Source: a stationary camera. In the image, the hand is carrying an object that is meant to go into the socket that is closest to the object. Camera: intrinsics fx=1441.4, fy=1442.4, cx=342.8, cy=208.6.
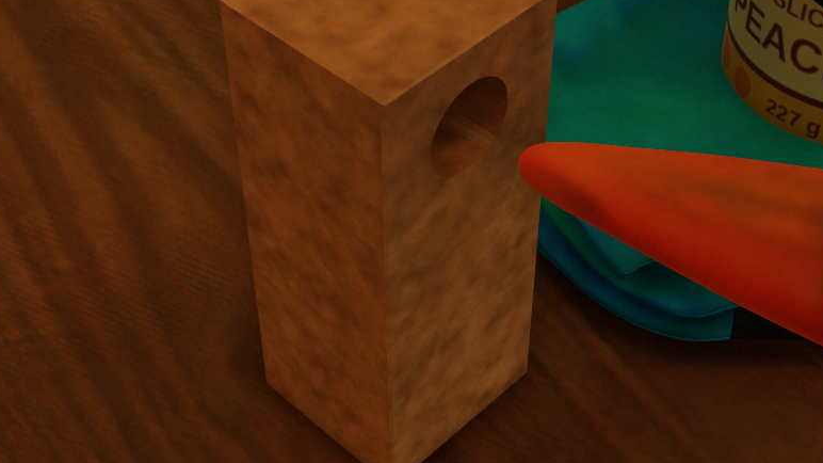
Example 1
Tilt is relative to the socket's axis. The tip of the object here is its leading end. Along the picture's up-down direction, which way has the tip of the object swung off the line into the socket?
Downward
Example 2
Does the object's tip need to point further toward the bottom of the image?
No
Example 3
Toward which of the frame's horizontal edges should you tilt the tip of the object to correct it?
Toward the top edge
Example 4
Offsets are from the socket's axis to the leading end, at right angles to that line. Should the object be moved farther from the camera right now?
No
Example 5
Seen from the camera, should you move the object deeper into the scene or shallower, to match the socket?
Shallower
